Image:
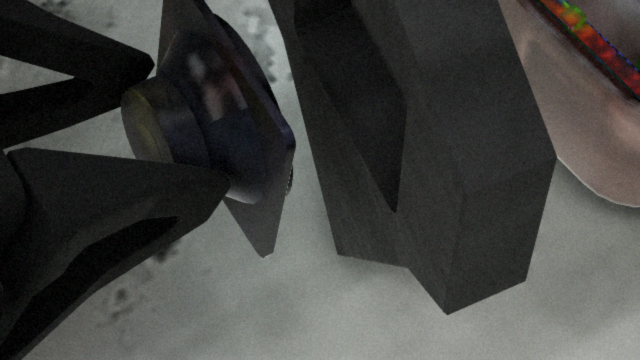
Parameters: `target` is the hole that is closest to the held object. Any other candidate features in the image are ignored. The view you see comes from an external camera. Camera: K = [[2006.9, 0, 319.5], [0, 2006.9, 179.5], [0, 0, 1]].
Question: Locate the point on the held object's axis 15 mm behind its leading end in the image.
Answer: (186, 130)
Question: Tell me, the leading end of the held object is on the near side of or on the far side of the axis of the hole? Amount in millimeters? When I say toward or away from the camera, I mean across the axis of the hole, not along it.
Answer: far side, 26.8 mm
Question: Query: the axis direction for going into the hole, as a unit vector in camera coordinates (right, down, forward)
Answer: [0.90, -0.38, 0.20]
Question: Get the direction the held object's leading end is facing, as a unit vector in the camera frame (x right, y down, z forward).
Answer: [0.85, -0.39, 0.36]
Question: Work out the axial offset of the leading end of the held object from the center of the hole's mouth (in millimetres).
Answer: 19.5 mm
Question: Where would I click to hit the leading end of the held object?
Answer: (243, 105)
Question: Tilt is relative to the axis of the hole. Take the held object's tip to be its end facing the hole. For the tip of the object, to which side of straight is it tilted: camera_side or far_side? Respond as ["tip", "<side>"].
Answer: ["tip", "far_side"]
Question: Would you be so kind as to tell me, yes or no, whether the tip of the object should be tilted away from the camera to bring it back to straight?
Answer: No
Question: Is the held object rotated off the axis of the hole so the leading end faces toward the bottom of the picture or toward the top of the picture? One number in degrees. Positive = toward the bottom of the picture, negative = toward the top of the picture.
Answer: -1
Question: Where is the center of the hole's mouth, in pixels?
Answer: (346, 64)
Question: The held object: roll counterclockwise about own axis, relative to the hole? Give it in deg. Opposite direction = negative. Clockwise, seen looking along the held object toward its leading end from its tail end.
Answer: 1
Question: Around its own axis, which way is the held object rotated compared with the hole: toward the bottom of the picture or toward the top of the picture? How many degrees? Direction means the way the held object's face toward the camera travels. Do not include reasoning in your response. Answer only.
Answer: up, 1°
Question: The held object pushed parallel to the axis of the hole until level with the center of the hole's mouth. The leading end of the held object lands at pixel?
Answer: (320, 74)
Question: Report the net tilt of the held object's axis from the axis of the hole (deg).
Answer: 10°
